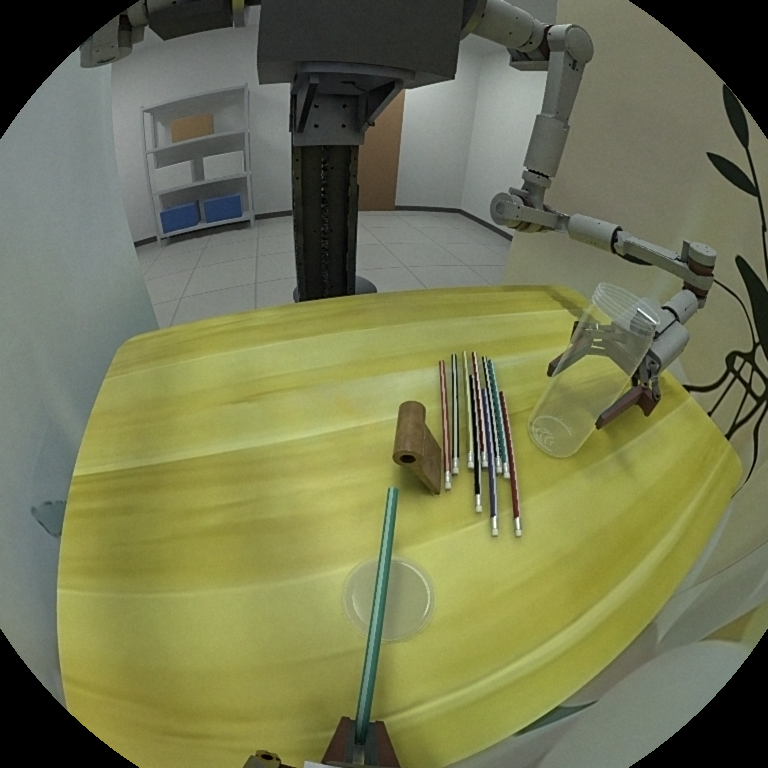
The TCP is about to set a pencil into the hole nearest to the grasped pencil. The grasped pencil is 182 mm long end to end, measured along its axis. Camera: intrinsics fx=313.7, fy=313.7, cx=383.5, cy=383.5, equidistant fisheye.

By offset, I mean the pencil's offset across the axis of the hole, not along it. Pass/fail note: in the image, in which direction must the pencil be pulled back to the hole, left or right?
Right
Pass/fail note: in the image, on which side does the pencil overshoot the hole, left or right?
Left
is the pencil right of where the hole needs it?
no
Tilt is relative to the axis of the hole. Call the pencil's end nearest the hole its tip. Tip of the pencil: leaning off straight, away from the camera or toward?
Away
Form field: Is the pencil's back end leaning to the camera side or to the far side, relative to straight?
The back end leans 3° to the camera side.
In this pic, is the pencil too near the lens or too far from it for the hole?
Too near
